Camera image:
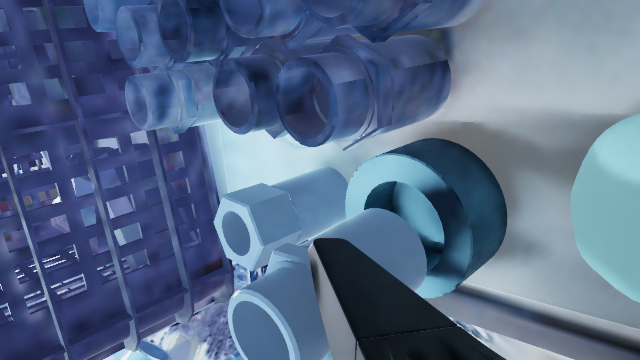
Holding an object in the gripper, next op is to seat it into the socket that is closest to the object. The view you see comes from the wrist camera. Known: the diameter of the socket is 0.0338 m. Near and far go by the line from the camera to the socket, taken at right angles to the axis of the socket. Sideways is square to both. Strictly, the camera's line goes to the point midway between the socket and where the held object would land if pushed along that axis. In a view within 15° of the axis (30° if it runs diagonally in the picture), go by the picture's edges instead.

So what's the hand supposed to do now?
Swing the object's rear end 2° up in the image and 4° away from the camera, pivoting on its leading end. Shift the object 4 mm up in the image. Then push it straight in.
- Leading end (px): (385, 251)
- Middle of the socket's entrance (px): (400, 227)
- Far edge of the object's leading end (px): (357, 268)
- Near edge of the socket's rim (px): (434, 207)
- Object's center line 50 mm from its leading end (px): (276, 328)
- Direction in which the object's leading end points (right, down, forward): [0.65, -0.27, 0.70]
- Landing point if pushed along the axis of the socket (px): (407, 238)
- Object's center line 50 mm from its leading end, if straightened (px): (267, 324)
